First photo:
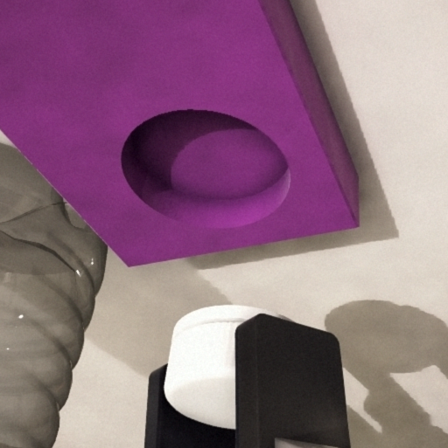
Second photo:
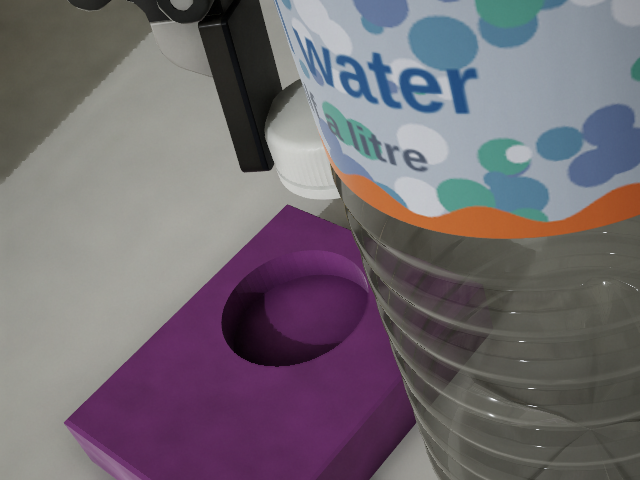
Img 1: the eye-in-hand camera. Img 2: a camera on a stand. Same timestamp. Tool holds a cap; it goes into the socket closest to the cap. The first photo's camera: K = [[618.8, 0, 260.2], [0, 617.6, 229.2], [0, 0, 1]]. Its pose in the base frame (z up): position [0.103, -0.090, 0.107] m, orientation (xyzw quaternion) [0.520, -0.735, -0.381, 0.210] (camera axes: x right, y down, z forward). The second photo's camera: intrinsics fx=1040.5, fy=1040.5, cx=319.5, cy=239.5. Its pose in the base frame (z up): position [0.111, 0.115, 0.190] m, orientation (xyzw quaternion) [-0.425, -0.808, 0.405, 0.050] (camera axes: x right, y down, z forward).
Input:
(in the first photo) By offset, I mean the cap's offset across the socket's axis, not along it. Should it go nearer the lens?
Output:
Yes
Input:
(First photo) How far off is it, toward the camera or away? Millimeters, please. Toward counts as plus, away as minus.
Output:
-24 mm
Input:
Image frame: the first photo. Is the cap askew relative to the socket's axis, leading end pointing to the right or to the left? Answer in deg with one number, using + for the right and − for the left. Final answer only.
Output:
0
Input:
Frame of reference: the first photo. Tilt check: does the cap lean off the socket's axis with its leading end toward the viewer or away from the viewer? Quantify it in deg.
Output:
0 degrees
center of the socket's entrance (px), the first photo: [205, 175]
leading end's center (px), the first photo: [242, 340]
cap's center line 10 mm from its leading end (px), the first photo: [237, 383]
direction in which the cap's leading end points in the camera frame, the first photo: [0.08, -0.78, 0.62]
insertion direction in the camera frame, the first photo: [0.09, -0.78, 0.62]
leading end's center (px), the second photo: [341, 155]
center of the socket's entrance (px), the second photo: [294, 305]
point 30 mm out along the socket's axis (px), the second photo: [255, 215]
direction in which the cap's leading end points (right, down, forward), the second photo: [0.26, 0.70, 0.66]
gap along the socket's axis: 25 mm
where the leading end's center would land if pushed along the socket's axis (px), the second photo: [366, 231]
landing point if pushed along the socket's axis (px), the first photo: [253, 249]
